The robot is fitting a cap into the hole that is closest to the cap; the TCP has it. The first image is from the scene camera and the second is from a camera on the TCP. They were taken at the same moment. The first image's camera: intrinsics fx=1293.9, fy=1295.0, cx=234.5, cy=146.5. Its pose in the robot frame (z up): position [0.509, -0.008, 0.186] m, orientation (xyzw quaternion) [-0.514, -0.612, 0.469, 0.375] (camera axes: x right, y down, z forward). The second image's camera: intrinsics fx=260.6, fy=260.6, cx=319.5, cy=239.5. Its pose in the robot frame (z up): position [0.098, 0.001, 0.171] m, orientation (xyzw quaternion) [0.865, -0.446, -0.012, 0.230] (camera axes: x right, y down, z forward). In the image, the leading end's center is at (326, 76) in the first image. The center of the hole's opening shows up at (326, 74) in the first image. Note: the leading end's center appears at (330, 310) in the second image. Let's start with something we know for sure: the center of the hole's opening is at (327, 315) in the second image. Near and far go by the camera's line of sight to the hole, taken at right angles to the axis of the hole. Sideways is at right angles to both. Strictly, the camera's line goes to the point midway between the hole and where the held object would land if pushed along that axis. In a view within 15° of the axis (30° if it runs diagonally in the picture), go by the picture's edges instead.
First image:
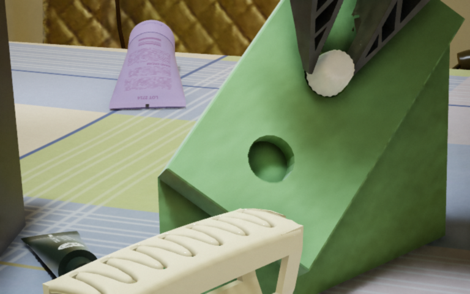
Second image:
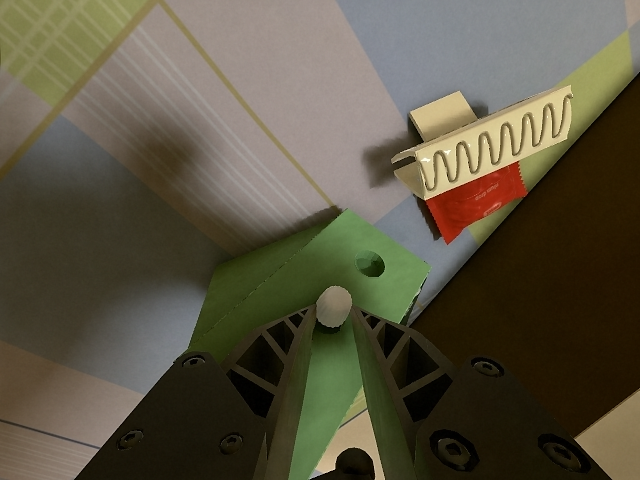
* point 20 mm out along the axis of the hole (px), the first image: (346, 57)
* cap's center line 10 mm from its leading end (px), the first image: (335, 68)
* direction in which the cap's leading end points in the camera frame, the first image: [-0.28, 0.23, 0.93]
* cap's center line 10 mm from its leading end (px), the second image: (336, 301)
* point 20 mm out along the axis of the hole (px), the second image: (338, 296)
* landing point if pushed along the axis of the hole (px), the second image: (329, 312)
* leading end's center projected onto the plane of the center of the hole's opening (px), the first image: (324, 78)
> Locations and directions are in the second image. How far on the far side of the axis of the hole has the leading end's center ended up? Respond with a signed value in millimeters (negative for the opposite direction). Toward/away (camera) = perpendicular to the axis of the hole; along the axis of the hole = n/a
+2
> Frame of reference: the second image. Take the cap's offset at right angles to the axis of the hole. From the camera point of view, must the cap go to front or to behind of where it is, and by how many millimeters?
To front, 2 mm
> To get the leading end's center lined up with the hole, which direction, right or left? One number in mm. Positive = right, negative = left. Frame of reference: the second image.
0
